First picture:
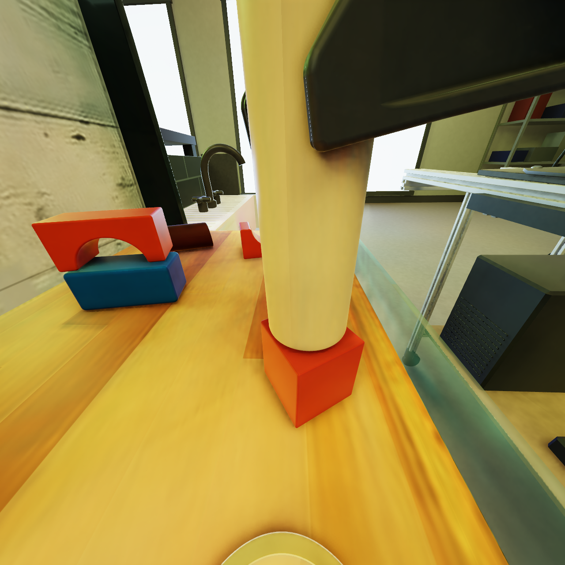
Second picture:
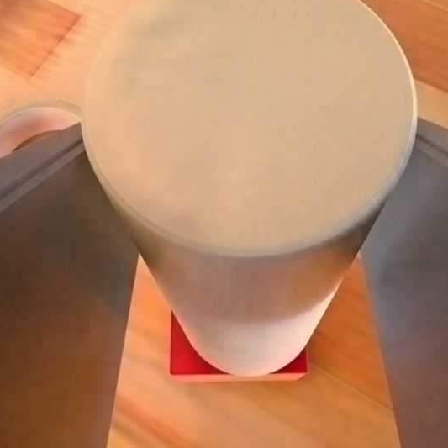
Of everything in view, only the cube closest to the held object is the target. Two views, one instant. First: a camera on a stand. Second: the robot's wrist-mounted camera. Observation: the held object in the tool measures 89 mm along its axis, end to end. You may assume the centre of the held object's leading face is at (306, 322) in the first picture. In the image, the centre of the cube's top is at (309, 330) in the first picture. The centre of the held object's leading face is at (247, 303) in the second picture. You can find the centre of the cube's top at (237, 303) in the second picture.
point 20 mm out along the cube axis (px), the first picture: (312, 284)
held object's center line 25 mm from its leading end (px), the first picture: (308, 263)
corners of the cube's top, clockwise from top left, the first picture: (259, 320), (317, 300), (366, 341), (297, 375)
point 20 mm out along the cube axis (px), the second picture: (235, 285)
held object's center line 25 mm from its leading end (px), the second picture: (247, 274)
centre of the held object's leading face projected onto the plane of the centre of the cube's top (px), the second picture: (247, 304)
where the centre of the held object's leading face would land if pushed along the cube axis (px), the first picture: (306, 326)

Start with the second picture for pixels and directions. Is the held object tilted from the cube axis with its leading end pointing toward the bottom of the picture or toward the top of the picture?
down

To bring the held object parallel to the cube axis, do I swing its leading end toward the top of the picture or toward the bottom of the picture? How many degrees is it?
2 degrees up

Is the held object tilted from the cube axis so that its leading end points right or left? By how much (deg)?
0 degrees
